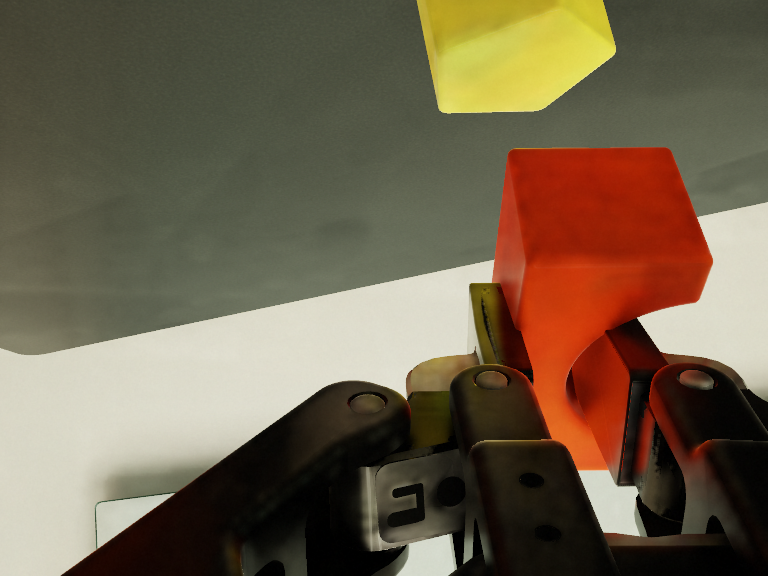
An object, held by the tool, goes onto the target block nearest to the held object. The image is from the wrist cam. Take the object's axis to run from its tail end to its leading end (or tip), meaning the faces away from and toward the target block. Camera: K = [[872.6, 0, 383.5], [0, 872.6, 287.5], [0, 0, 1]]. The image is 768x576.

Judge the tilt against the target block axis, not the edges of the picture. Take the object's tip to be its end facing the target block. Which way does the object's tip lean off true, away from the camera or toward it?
Away

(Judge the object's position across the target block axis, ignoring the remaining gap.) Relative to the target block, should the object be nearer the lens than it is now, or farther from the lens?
Nearer

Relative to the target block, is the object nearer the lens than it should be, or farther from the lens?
Farther
